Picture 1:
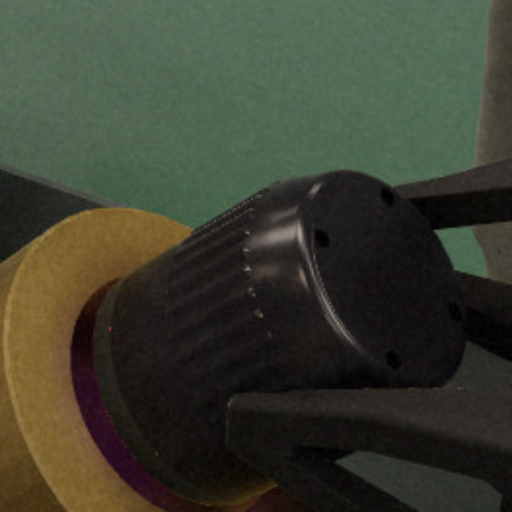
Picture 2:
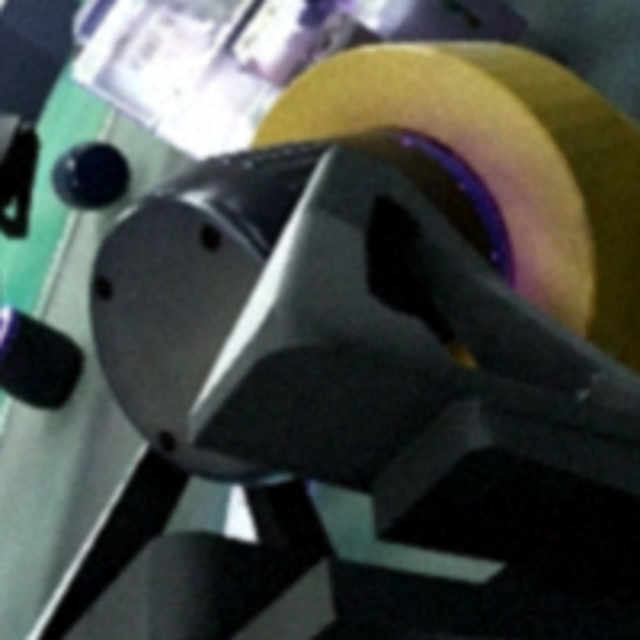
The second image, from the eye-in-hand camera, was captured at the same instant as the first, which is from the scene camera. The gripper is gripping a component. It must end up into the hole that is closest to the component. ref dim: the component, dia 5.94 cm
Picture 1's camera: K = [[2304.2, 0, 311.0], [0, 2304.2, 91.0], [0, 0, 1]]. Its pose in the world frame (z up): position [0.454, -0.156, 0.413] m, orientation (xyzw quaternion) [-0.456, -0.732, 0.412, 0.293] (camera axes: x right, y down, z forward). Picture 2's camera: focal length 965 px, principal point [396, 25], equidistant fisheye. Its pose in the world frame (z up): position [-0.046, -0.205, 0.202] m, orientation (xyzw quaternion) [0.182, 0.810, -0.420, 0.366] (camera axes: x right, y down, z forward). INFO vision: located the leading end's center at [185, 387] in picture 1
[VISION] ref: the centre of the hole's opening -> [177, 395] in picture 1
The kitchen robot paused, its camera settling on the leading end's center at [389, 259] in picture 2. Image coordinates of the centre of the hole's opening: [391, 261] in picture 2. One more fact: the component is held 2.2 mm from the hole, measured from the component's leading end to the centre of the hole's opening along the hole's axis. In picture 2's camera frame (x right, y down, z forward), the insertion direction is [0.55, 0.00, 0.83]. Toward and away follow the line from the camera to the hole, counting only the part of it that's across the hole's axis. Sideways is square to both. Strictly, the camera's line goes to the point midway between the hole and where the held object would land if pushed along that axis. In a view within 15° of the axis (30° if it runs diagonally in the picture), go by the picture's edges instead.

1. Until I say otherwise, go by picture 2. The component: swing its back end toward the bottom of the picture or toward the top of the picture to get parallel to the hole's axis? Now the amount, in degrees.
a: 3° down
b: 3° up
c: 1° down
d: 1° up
b

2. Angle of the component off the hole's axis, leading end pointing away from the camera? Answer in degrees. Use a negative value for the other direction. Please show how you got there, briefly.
If it were straight, the component would be seen about 36° from end-on
It's seen about 34° from end-on
Its back end leans 36 - 34 = 2° nearer to the camera, so its leading end points further from the camera
Final answer: 2

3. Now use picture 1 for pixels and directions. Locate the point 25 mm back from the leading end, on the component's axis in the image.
[261, 346]

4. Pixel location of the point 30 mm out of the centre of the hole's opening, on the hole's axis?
[263, 341]

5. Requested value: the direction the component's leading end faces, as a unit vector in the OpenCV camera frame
[-0.71, 0.44, 0.56]

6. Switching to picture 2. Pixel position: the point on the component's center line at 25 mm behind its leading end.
[323, 288]

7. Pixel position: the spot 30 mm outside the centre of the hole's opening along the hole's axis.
[305, 292]

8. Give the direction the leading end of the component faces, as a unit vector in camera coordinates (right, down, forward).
[0.51, -0.03, 0.86]

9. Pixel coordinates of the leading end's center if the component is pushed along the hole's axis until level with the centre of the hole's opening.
[394, 257]

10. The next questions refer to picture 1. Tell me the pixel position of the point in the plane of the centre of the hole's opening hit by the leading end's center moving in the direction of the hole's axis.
[179, 391]
